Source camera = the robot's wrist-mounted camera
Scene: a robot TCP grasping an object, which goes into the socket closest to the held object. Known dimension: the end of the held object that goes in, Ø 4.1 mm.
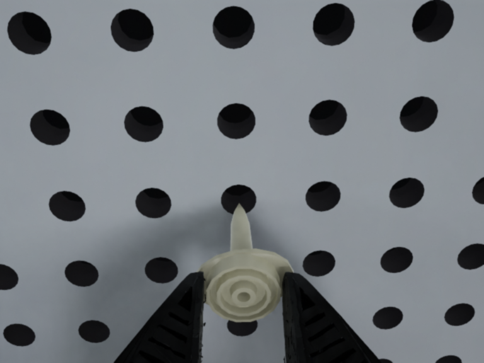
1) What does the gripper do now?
It's lined up and straight, so slide it straight in.
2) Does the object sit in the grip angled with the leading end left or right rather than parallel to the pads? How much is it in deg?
0 degrees
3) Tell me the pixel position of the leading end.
(239, 202)
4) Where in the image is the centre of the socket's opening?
(238, 200)
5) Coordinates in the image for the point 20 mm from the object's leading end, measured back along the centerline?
(241, 245)
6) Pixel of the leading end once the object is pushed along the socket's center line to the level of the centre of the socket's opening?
(239, 200)
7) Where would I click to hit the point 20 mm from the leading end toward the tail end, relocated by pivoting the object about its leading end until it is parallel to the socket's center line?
(242, 244)
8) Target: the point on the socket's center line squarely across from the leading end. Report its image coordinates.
(238, 202)
